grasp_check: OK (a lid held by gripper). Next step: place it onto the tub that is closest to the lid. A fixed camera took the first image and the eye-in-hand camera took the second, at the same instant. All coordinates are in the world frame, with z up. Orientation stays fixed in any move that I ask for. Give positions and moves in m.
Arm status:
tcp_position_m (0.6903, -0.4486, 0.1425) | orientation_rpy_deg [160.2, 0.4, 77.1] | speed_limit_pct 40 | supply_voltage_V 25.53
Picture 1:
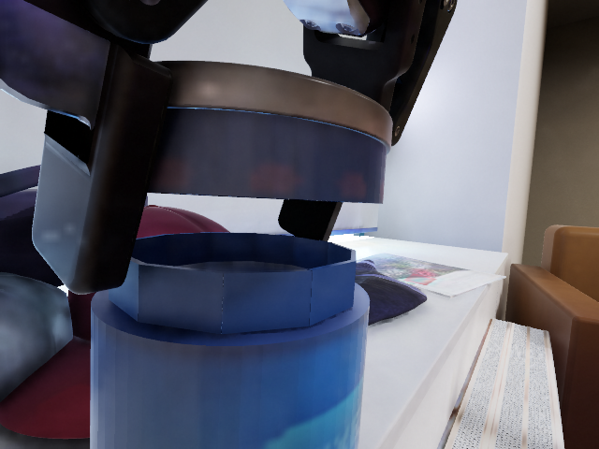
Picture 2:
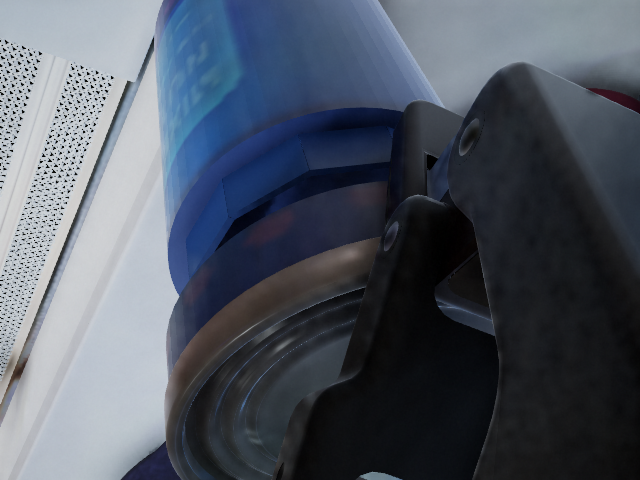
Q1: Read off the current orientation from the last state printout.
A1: [160.2, 0.4, 77.1]
